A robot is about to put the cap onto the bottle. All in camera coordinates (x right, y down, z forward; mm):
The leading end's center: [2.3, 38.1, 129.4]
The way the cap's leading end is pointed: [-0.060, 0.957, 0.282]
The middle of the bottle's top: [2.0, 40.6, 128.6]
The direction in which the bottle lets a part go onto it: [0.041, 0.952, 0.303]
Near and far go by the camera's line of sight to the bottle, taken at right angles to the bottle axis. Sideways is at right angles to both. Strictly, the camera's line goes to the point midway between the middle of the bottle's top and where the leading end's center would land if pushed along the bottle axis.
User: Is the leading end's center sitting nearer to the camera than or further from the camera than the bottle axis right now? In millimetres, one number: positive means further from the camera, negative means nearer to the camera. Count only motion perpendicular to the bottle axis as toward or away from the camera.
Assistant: 1.5

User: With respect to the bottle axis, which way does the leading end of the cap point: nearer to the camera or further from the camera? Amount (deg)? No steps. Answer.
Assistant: nearer, 1 degree

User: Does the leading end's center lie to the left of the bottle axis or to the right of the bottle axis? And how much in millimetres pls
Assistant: right, 0.4 mm

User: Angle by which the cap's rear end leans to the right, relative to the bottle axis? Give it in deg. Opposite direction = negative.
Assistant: 6
